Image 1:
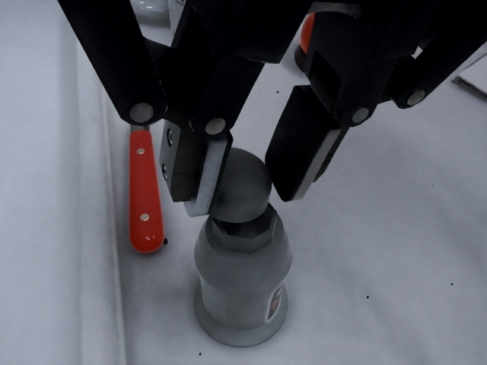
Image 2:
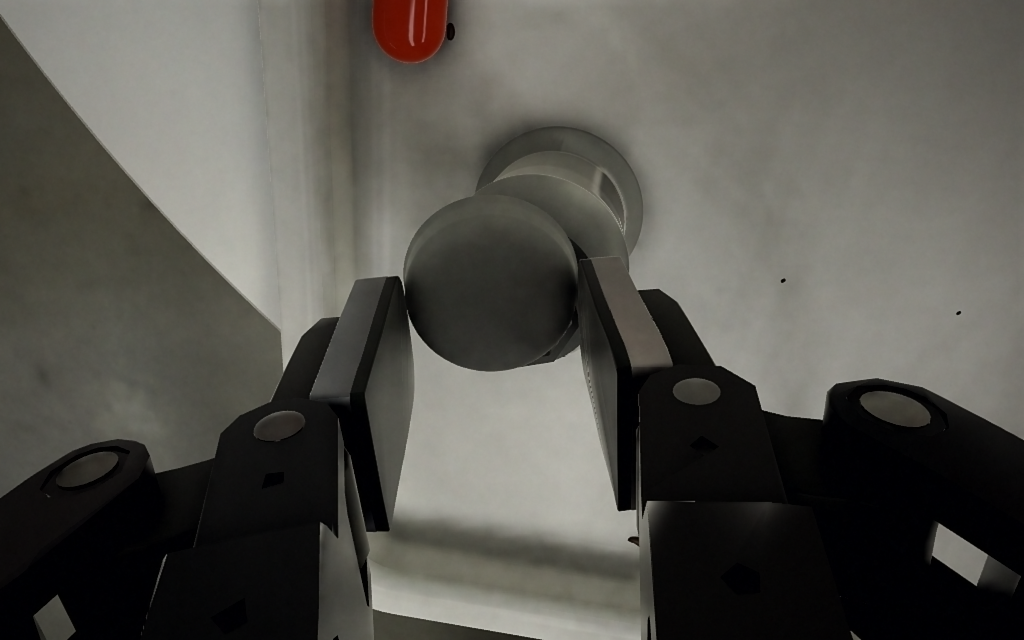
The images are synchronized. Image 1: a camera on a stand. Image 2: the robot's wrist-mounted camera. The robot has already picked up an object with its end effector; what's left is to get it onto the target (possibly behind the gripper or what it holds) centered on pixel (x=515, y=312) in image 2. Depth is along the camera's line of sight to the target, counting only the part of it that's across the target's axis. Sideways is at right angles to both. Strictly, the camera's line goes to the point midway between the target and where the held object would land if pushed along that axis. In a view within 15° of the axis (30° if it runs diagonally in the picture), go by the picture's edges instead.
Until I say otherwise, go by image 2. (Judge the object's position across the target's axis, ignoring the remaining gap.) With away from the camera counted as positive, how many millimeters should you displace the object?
6.6 mm
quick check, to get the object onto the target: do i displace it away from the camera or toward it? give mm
away from the camera, 6.6 mm
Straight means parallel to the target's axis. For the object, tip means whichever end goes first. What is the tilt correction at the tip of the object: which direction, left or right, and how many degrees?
Right, 12°
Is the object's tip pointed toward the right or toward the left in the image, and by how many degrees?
Toward the left, 12°
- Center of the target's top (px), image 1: [245, 215]
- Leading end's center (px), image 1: [230, 189]
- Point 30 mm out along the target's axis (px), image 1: [248, 157]
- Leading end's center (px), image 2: [490, 278]
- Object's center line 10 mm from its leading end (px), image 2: [491, 305]
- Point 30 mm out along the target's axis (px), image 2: [481, 393]
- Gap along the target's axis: 6.1 mm
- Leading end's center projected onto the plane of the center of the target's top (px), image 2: [497, 266]
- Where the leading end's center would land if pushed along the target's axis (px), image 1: [229, 200]
